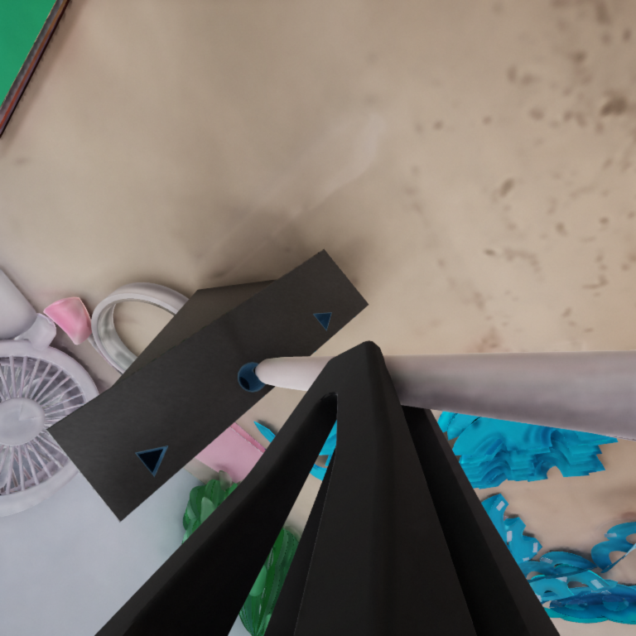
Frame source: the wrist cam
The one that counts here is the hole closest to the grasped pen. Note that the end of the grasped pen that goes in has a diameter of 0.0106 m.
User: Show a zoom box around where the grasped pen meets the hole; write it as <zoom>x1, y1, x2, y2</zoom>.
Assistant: <zoom>210, 320, 310, 420</zoom>
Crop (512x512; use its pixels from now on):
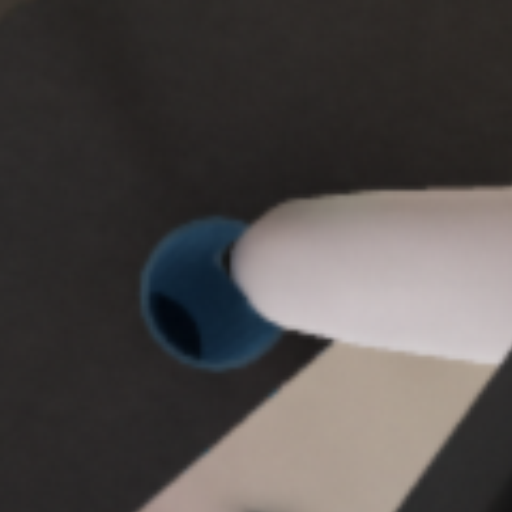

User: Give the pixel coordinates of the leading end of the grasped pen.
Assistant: (220, 258)

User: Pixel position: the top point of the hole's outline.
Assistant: (223, 223)

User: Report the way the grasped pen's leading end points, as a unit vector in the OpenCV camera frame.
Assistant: [-0.52, 0.10, 0.85]

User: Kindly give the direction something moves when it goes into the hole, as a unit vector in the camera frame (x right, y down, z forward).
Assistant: [-0.42, 0.34, 0.84]

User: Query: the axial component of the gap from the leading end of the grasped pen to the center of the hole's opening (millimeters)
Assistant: 2

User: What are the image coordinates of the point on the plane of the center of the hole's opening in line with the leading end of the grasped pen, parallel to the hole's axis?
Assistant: (214, 263)

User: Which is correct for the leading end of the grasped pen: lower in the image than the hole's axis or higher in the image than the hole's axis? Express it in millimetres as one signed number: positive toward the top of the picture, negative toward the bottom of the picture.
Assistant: 2

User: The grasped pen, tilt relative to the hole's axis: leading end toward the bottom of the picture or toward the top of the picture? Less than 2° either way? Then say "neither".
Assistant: Up

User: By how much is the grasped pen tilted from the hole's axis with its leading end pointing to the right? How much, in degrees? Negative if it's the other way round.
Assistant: -7
